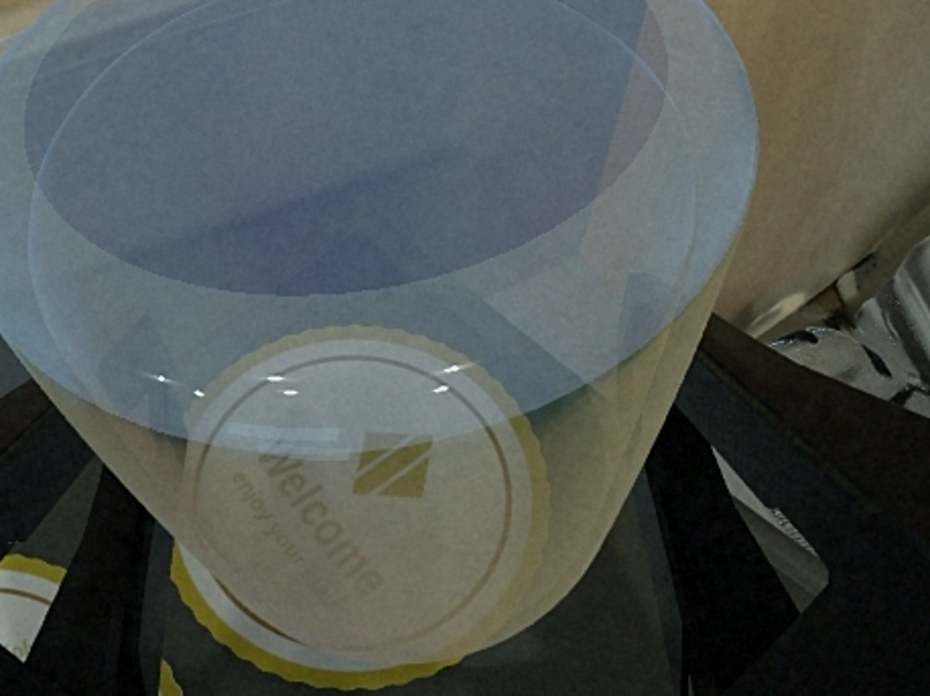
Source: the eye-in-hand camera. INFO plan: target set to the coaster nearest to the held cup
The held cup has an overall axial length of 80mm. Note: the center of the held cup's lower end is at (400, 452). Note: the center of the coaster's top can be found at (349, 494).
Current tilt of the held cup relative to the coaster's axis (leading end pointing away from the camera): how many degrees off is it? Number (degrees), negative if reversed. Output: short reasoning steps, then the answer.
If it were straight, the held cup would be seen about 18° from end-on
It's seen about 23° from end-on
Its top leans 23 - 18 = 5° away from the camera, so its leading end points towards the camera
=> -5
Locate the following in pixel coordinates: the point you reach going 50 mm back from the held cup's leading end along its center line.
(370, 267)
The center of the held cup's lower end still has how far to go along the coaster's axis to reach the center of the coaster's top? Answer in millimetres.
27.3 mm
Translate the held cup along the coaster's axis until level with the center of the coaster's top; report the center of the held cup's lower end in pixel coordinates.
(404, 493)
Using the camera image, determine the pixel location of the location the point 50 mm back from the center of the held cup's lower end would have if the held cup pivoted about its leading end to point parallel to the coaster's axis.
(387, 301)
